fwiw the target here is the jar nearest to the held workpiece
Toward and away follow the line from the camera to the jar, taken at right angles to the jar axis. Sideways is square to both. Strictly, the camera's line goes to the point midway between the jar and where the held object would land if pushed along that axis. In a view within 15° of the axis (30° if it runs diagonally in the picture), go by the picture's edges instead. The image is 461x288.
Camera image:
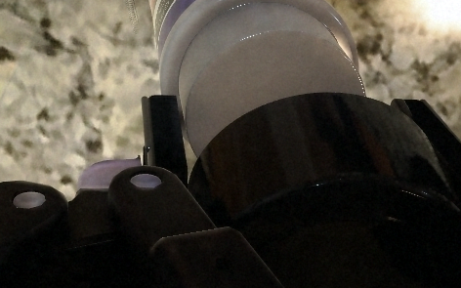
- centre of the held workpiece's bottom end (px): (310,192)
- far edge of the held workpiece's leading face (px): (347,269)
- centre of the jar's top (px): (276,116)
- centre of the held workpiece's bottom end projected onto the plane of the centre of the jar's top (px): (280,124)
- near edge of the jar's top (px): (241,38)
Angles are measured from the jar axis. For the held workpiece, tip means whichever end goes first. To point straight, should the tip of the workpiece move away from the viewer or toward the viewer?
away
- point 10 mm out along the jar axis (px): (286,137)
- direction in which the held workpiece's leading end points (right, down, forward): [-0.01, -0.54, 0.84]
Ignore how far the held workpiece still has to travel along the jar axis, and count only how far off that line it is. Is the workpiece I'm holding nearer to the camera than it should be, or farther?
It's farther than it should be.
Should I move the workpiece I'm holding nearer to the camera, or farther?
I should move it nearer.
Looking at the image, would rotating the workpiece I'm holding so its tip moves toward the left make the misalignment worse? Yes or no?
No
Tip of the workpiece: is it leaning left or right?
Right.
